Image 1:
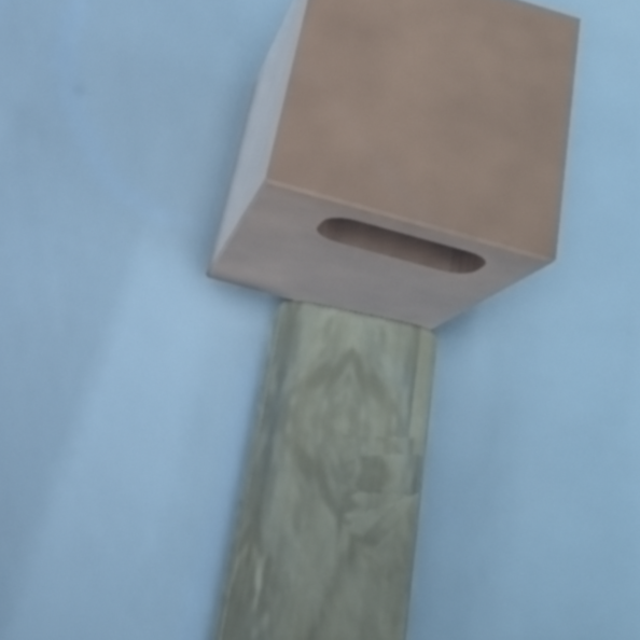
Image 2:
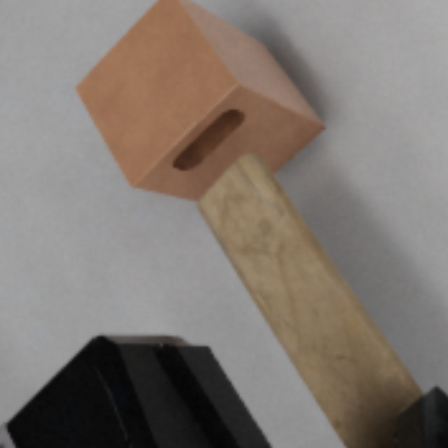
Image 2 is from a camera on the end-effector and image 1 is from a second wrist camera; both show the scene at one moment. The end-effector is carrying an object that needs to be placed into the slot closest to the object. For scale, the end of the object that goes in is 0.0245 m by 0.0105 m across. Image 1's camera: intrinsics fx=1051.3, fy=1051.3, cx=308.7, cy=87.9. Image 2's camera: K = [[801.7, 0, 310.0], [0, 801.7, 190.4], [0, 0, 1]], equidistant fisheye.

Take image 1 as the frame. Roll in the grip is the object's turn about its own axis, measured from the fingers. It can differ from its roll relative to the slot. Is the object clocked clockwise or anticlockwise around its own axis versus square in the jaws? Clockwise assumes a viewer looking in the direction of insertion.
Anticlockwise
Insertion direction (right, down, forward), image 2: [-0.54, -0.75, 0.38]
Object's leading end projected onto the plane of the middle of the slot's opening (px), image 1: (370, 247)
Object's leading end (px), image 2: (227, 181)
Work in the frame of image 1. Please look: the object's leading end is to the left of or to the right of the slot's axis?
Left
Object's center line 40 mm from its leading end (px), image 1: (313, 613)
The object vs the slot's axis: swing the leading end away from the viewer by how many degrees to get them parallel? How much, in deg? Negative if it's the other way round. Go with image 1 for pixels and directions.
-4
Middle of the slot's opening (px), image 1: (400, 246)
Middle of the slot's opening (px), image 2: (208, 140)
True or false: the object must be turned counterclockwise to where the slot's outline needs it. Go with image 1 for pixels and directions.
False
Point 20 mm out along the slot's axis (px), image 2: (243, 192)
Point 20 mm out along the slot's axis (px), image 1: (378, 377)
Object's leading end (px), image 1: (356, 320)
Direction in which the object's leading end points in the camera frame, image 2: [-0.51, -0.73, 0.45]
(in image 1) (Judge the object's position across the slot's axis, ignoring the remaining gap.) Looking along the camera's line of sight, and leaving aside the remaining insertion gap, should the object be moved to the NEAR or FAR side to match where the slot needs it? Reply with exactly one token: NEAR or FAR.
NEAR
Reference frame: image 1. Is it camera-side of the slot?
No.
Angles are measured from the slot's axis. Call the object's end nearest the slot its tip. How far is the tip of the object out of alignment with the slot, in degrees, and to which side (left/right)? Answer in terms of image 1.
2 degrees, left
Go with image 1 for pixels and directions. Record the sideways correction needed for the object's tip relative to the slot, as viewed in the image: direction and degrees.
Right, 2°
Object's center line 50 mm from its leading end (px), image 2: (316, 319)
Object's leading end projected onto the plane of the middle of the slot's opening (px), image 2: (208, 151)
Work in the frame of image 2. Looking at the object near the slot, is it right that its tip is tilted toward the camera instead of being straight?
No
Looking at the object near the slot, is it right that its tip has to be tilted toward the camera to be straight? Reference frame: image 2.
Yes
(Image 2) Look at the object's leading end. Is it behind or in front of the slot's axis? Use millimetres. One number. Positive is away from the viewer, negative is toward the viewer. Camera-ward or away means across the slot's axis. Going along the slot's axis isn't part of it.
5.3
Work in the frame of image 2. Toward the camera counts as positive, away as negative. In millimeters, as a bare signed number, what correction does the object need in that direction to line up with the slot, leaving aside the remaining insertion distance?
5.3
